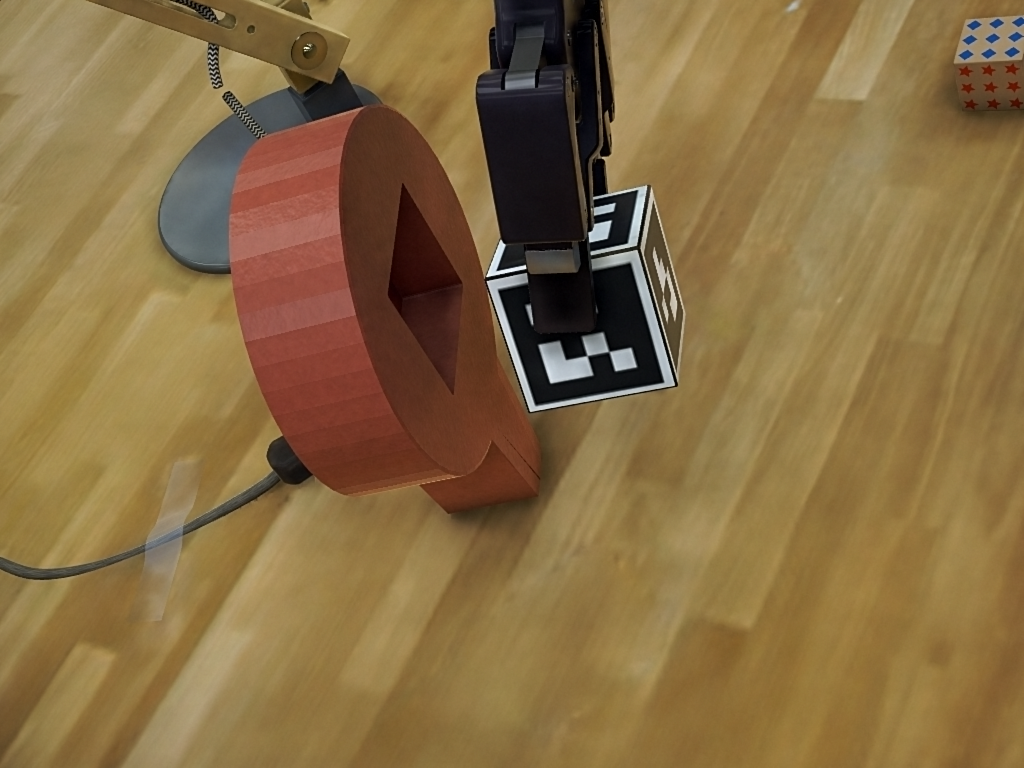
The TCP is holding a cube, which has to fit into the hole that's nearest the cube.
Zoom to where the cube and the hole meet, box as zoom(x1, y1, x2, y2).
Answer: zoom(200, 100, 720, 620)
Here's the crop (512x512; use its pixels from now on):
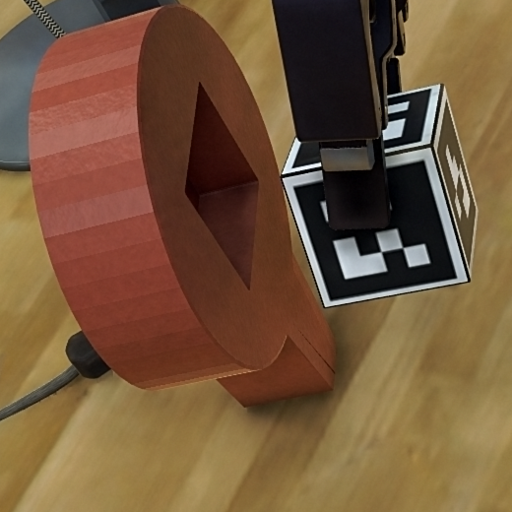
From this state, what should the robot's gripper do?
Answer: Tilt the cube's back end 2 degrees to the near side, pivoting on its leading end. Twist it 21 degrees counterclockwise, as seen from its back end. Shift the cube 1.64 cm toward the top of the picture and 0.58 cm to the near side. Then push it straight in.
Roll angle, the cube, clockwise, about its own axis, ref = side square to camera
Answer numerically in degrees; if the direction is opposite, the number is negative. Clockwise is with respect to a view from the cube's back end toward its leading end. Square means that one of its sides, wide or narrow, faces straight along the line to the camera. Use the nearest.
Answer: -25
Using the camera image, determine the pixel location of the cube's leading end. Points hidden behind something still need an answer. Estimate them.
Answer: [312, 209]
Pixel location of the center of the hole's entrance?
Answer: [224, 186]
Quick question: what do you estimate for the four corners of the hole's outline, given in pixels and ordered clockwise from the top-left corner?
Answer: [199, 80], [259, 181], [249, 291], [184, 192]
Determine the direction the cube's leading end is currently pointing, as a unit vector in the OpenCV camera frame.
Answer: [-0.95, 0.18, 0.27]
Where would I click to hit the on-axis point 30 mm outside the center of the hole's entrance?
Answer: [297, 168]
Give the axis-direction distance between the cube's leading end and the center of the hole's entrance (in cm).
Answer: 3.04 cm
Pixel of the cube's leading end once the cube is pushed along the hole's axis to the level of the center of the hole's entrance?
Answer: [239, 226]
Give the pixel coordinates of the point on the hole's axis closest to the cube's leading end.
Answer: [298, 168]
